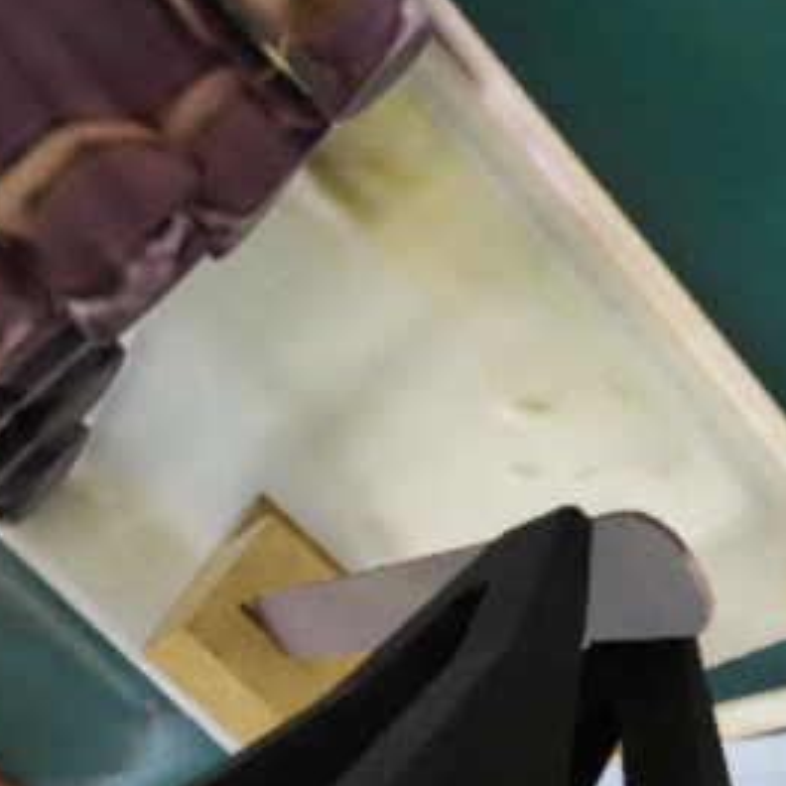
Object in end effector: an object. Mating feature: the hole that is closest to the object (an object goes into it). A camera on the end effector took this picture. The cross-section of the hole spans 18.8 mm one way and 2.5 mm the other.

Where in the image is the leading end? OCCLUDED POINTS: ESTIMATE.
(264, 627)

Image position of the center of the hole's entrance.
(266, 629)

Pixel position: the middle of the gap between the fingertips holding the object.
(597, 573)

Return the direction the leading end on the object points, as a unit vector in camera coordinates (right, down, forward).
[-0.40, 0.20, 0.89]

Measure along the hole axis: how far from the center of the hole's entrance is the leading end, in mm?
8.3 mm

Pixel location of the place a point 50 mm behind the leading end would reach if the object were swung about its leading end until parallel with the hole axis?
(368, 578)

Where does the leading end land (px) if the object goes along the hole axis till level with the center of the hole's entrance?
(249, 634)

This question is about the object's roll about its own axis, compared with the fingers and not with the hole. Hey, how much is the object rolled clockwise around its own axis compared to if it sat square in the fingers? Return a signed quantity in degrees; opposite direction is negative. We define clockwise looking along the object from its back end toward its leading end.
18

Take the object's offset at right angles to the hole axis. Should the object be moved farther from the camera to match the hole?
Yes

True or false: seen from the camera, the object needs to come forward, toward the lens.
False

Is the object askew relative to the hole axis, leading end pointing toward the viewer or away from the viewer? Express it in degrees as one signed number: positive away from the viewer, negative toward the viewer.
10

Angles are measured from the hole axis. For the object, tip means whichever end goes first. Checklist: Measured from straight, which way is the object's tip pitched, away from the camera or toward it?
The tip is pitched 10° away from the camera.

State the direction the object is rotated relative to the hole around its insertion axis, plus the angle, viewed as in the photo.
clockwise, 17°

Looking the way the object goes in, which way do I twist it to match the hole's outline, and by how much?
Counterclockwise, 17°

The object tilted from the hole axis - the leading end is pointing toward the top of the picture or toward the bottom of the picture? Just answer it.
Up

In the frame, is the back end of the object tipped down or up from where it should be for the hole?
down
